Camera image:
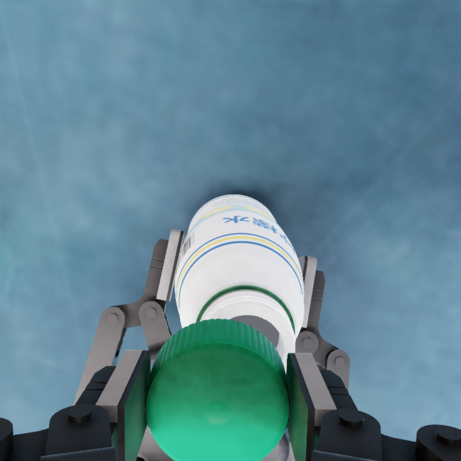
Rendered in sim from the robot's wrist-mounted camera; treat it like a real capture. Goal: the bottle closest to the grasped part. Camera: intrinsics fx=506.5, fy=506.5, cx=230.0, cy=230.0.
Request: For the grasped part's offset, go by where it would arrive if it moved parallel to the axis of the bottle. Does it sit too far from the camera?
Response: Yes.

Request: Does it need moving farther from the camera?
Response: No.

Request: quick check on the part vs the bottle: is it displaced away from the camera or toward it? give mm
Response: away from the camera, 0.9 mm

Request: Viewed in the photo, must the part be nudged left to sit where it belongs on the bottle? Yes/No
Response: No
